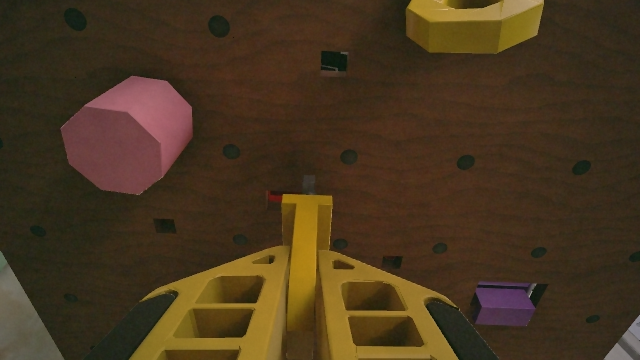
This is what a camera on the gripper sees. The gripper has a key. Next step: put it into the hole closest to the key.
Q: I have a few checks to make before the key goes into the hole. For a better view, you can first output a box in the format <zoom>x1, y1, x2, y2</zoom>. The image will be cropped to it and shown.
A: <zoom>160, 60, 460, 360</zoom>
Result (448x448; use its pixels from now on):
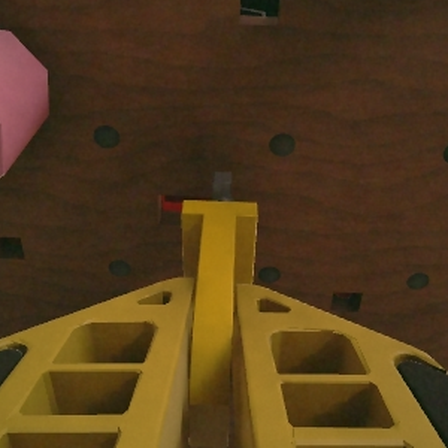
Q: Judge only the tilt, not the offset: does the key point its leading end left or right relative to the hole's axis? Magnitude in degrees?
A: 1 degree left
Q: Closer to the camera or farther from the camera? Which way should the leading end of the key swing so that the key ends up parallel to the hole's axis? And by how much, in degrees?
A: 4 degrees farther
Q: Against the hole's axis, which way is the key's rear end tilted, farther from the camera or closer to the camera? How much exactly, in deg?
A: 4 degrees farther
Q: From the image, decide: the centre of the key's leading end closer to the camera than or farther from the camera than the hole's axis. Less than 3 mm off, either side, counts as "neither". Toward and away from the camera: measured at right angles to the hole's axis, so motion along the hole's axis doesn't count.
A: closer
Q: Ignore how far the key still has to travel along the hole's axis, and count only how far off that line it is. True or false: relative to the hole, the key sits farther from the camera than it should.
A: False
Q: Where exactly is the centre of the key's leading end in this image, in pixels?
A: (222, 199)
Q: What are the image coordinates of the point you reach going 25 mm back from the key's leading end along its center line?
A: (217, 284)
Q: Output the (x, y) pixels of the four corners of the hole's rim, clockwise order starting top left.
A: (157, 195), (232, 198), (230, 227), (158, 223)
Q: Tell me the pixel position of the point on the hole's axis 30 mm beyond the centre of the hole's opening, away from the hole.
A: (182, 299)
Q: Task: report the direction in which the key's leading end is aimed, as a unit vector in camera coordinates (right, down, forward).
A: [0.01, -0.60, 0.80]
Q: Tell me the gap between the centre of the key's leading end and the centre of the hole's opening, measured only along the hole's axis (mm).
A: 9
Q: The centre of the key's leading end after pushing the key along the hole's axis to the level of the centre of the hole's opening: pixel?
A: (223, 177)
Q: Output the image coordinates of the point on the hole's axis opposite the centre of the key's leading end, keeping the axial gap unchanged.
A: (191, 235)
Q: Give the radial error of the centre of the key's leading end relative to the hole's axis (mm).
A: 13
